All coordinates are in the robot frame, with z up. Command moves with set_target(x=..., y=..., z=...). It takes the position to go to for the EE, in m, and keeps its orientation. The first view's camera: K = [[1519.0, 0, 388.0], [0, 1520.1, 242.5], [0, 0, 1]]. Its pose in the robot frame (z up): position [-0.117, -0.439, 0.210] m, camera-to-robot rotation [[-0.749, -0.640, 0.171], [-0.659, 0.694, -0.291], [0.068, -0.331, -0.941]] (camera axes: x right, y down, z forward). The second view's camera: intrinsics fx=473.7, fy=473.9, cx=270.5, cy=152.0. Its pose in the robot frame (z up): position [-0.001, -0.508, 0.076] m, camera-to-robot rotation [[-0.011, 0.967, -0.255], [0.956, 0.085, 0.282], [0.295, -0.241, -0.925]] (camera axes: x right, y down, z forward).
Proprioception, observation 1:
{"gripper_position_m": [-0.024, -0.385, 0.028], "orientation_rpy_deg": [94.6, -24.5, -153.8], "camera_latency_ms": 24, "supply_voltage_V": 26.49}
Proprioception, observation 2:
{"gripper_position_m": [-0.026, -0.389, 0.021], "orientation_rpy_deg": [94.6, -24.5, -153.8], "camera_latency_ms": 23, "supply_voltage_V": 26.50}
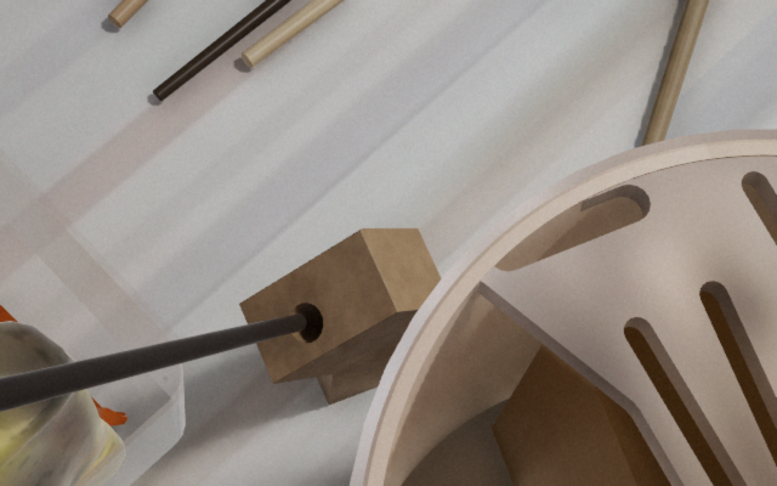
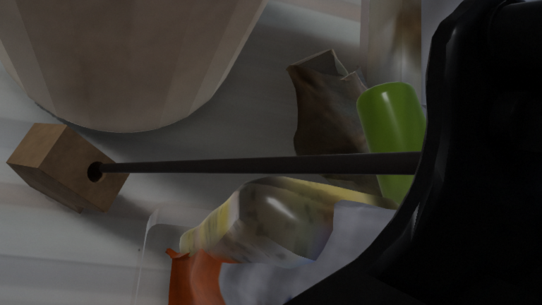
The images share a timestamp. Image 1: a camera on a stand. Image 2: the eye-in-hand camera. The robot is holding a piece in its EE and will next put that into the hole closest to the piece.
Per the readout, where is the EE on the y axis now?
-0.389
